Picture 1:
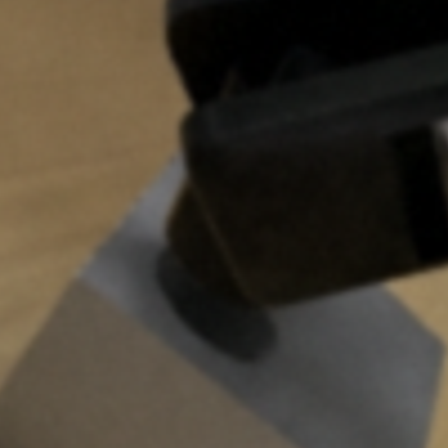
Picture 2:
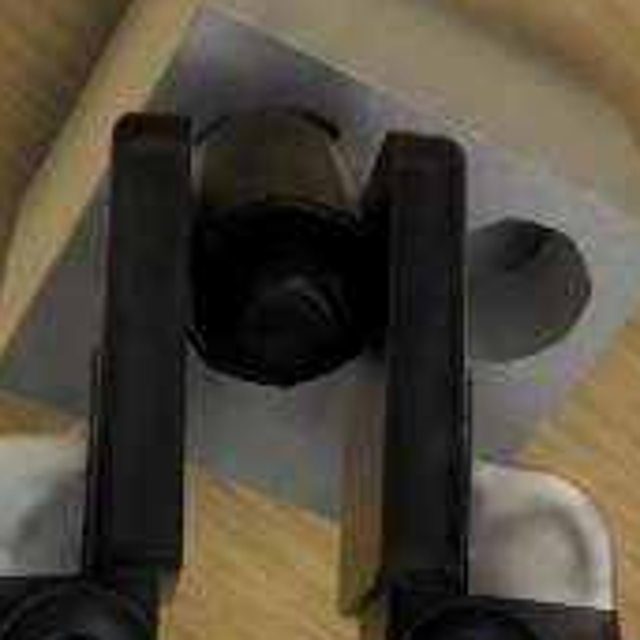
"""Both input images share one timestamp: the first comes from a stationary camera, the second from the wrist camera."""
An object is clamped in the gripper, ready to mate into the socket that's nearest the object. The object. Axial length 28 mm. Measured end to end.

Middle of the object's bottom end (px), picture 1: x=224, y=262
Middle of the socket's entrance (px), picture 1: x=220, y=306
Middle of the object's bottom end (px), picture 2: x=266, y=186
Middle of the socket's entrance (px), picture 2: x=271, y=183
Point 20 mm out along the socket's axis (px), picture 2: x=280, y=292
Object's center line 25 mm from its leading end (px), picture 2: x=282, y=310
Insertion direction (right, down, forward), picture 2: [-0.06, -0.48, 0.88]
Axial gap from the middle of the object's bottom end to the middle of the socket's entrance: 7.3 mm
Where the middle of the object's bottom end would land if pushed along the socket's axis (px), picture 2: x=263, y=150
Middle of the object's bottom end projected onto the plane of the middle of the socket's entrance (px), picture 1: x=195, y=298
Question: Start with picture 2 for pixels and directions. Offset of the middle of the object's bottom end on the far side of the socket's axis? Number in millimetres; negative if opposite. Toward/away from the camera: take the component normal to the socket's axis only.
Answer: -4.0
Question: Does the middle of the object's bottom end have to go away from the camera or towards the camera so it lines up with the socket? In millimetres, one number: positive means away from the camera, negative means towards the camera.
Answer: 4.0
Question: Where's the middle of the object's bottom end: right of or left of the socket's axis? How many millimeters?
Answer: Left, 0.5 mm
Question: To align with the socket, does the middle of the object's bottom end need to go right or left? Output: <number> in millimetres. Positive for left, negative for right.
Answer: -0.5
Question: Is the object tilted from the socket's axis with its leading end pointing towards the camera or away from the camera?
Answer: Away
